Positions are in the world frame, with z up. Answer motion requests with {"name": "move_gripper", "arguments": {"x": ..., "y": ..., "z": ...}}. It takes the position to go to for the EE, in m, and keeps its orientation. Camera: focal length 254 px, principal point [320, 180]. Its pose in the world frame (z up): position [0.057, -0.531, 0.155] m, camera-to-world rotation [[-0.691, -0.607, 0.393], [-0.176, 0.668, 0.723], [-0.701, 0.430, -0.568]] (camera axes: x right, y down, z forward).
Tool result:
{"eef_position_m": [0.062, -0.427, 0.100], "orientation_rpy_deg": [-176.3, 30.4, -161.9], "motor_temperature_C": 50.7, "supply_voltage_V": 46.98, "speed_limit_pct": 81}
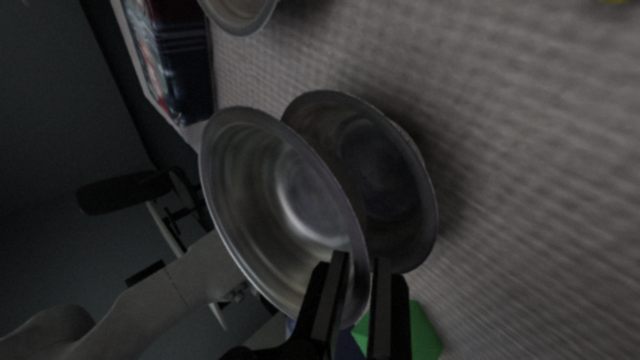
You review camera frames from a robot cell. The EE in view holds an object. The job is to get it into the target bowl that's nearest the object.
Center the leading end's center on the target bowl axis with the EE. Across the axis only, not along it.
{"name": "move_gripper", "arguments": {"x": 0.053, "y": -0.433, "z": 0.100}}

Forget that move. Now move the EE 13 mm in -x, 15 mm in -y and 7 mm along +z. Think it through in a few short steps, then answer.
Now at [0.062, -0.427, 0.100]
Move by [-0.013, -0.015, 0.007]
x: 0.062 - 0.013 = 0.049
y: -0.427 - 0.015 = -0.442
z: 0.100 + 0.007 = 0.107
=> {"name": "move_gripper", "arguments": {"x": 0.049, "y": -0.442, "z": 0.107}}
